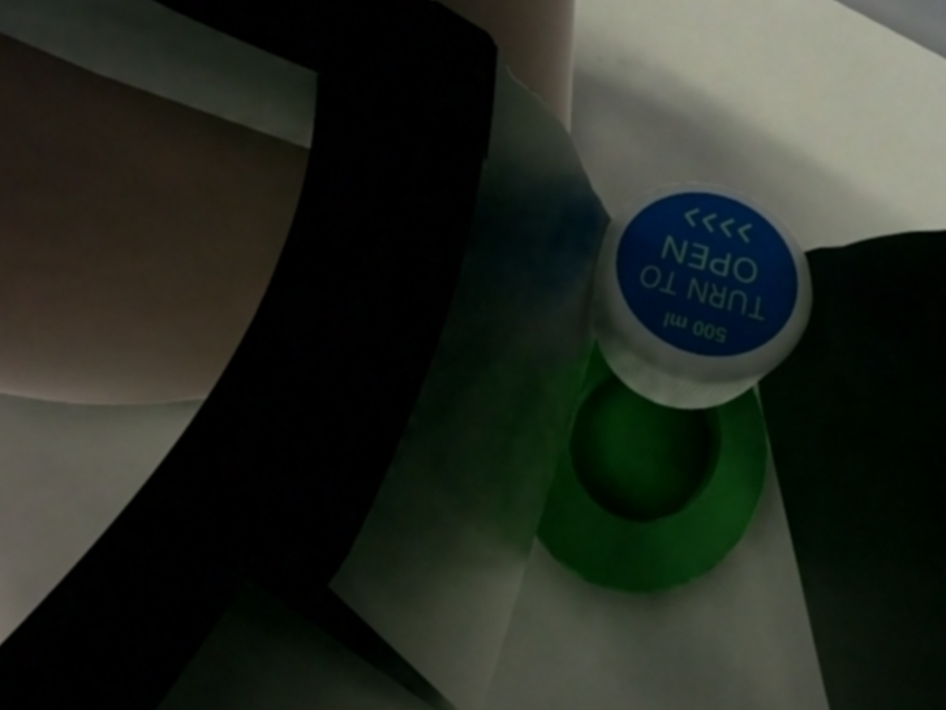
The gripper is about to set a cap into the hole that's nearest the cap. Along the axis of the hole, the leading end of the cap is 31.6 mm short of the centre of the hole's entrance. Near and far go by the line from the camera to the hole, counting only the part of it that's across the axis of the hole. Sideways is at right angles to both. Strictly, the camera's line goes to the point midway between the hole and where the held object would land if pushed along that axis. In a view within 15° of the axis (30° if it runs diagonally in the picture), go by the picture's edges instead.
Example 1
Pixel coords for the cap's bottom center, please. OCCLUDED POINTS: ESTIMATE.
(686, 312)
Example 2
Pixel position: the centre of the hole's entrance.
(647, 431)
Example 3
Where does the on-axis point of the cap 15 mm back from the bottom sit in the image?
(706, 270)
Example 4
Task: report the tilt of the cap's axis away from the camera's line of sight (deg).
25°
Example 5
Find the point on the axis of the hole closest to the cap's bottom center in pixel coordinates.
(673, 391)
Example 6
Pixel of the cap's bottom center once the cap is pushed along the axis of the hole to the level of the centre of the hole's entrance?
(658, 371)
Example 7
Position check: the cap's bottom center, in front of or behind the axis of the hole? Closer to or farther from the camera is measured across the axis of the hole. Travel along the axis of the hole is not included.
behind
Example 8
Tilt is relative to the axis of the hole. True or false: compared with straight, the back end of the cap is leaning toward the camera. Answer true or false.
true
